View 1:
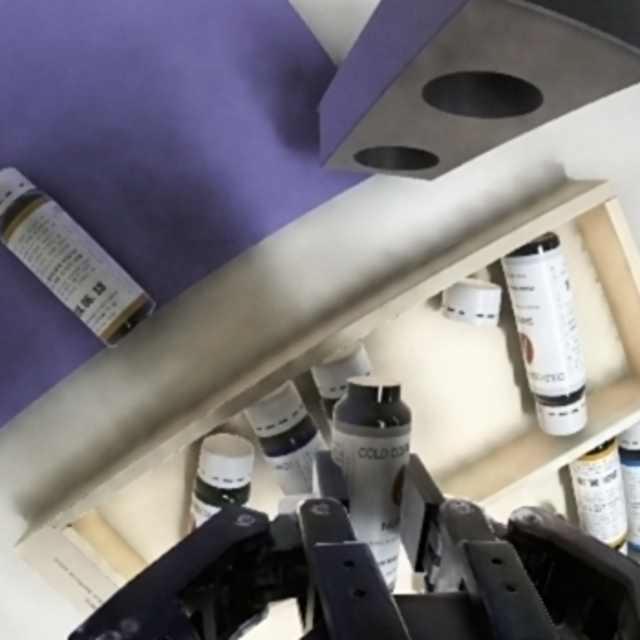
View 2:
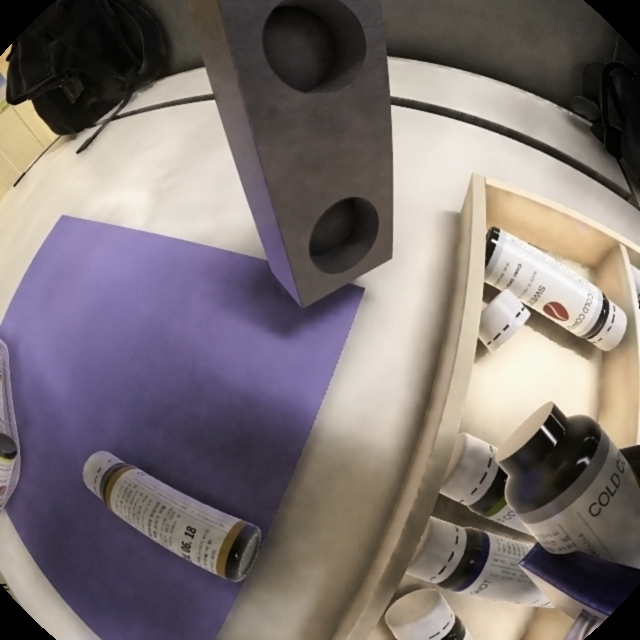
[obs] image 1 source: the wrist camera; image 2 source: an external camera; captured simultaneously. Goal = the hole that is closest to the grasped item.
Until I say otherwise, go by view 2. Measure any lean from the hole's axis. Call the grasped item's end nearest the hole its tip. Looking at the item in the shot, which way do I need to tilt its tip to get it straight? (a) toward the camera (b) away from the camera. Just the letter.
b
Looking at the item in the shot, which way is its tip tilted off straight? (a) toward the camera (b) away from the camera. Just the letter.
a
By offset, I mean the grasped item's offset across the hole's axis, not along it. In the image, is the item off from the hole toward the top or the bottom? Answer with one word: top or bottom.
bottom
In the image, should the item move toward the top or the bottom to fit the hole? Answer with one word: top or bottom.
top
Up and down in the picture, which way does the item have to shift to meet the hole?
Up
